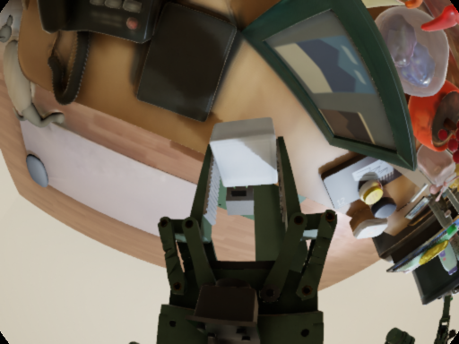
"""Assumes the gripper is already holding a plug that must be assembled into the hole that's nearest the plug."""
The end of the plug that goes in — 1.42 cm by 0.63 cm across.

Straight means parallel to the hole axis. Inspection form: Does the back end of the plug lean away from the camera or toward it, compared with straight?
The back end leans 4° toward the camera.
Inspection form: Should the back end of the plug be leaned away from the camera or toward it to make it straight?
The back end should be leaned 4° away from the camera.
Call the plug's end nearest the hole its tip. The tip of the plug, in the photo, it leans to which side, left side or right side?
right
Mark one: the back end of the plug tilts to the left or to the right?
left
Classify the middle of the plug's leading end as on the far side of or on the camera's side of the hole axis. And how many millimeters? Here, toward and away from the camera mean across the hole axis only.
Camera's side, 1.8 mm
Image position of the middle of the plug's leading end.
(240, 186)
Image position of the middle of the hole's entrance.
(238, 193)
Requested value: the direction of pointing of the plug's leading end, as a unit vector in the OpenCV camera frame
[0.20, 0.71, 0.67]
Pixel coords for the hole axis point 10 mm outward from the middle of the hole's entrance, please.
(238, 187)
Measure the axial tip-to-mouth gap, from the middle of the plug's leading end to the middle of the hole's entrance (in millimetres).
12.5 mm
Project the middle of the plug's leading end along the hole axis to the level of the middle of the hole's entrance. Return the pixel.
(241, 194)
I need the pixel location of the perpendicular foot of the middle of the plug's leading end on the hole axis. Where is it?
(237, 185)
